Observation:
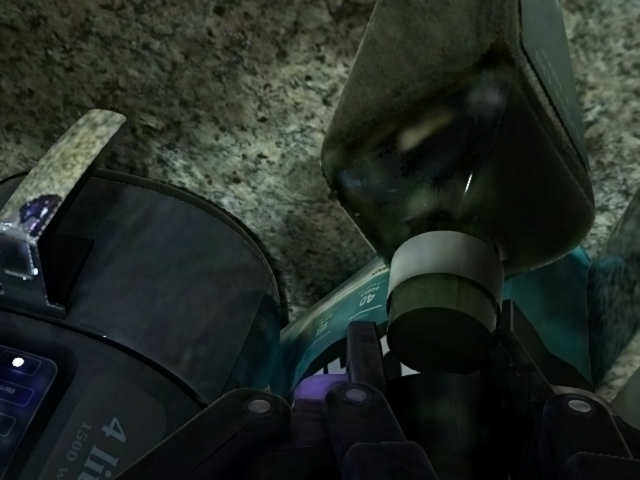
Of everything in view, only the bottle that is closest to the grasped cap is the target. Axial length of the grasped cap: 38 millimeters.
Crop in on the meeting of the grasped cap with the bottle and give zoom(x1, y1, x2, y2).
zoom(310, 200, 590, 480)
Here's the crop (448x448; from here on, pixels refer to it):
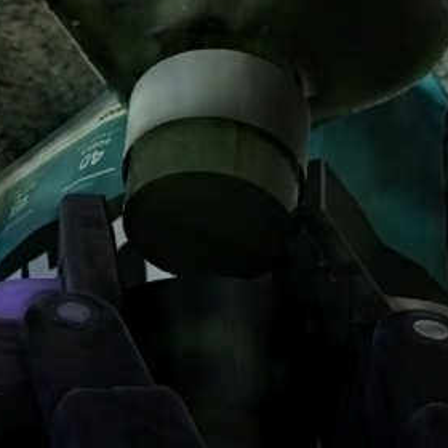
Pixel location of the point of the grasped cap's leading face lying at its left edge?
[97, 317]
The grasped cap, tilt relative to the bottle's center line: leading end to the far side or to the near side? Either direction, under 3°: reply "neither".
Near side
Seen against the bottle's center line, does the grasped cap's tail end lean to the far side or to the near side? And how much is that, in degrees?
13.5° to the far side
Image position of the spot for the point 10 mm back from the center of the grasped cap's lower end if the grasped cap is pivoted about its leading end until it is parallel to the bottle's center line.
[193, 376]
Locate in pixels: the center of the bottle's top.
[207, 230]
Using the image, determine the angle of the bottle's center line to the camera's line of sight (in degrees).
49.9
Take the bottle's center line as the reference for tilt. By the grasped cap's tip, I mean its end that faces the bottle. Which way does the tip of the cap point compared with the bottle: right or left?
Left
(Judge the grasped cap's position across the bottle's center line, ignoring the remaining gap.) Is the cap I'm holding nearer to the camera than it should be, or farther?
It's farther than it should be.
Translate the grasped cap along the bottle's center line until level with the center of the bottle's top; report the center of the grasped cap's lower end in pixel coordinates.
[207, 239]
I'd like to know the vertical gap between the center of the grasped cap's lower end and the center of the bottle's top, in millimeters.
15
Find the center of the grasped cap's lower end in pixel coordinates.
[199, 317]
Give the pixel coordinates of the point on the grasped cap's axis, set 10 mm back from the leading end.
[203, 384]
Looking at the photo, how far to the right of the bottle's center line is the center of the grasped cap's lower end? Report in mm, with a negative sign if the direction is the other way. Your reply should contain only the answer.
0
